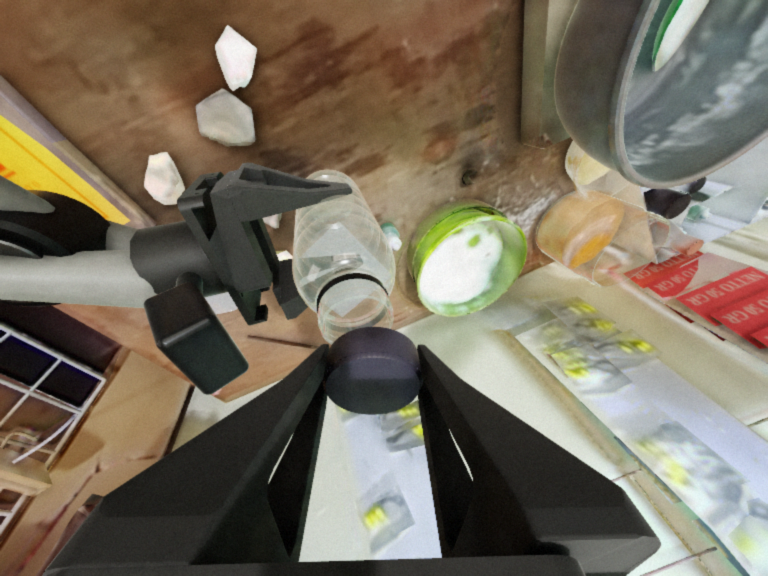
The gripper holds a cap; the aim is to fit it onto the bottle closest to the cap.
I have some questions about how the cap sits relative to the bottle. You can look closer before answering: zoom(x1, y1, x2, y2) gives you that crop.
zoom(310, 240, 470, 400)
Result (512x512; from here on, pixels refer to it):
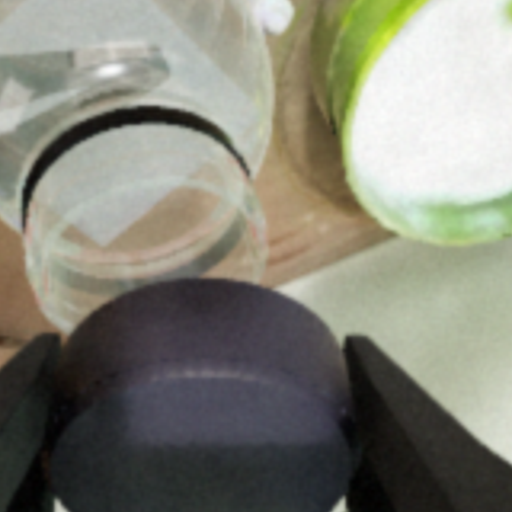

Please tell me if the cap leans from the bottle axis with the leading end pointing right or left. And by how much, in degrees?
Right, 11.2°

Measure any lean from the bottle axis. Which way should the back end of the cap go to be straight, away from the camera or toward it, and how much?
Away from the camera, 4.3 degrees.

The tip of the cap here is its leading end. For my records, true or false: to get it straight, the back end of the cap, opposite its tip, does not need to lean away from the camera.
False

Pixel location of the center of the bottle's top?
(153, 270)

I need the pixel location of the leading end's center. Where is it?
(202, 384)

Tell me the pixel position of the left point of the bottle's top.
(35, 300)

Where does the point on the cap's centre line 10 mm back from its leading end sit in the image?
(202, 448)

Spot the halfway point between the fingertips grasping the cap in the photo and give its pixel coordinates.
(203, 368)

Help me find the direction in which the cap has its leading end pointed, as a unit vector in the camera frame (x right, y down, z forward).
[-0.03, -0.57, 0.82]

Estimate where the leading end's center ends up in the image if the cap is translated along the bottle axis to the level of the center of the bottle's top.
(172, 266)

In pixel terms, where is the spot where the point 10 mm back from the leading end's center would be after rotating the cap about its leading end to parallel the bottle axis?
(218, 449)
